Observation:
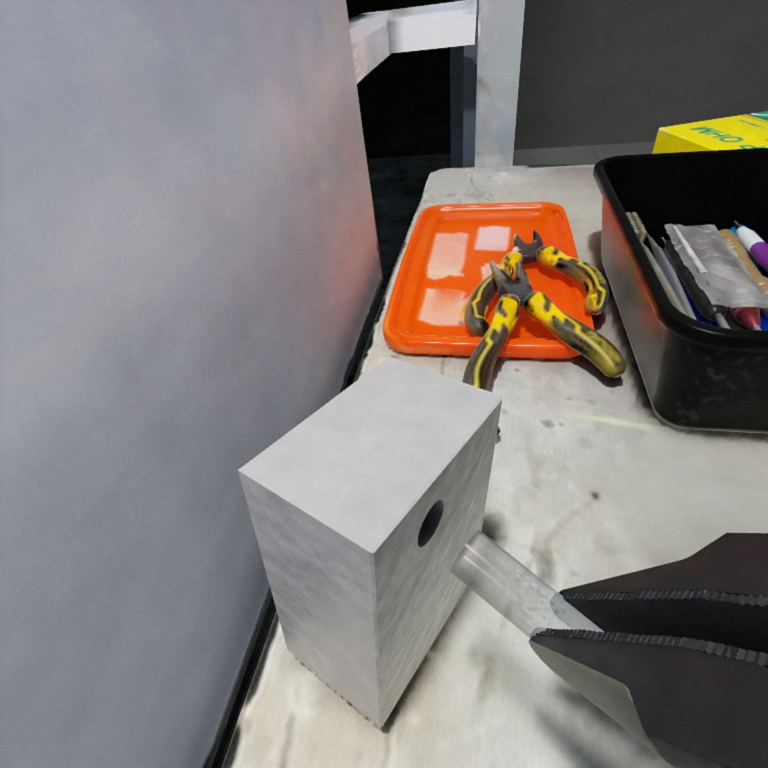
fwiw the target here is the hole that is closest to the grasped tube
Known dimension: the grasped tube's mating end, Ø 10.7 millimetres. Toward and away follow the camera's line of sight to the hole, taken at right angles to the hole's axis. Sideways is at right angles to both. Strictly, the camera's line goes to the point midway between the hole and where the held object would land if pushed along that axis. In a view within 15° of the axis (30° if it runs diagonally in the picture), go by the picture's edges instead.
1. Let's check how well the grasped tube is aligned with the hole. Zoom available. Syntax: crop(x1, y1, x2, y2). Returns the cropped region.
crop(350, 410, 640, 700)
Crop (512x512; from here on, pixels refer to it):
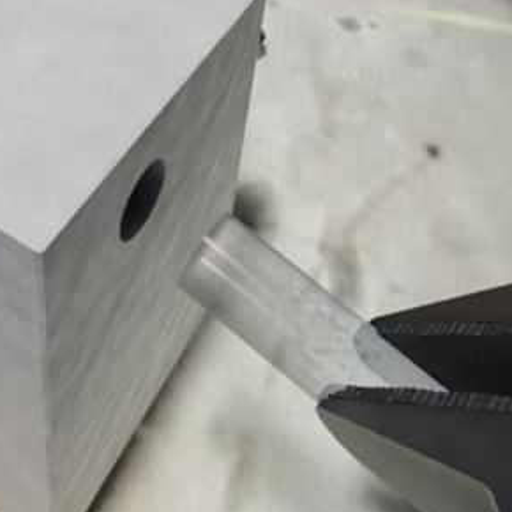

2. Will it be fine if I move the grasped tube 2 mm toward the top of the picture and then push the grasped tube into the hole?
Not yet. Swing the grasped tube's tail end 11° toward the top of the picture and 6° nearer to the camera, pivoting on its leading end. Then make that move, and slide it straight in.
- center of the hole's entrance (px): (143, 200)
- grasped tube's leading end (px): (203, 248)
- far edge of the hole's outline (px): (154, 206)
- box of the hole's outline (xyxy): [119, 158, 165, 241]
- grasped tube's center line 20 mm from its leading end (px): (350, 368)
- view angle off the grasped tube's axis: 84°
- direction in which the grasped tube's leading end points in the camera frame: [-0.74, -0.51, 0.43]
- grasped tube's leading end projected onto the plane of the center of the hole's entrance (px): (136, 211)
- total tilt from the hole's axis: 12°
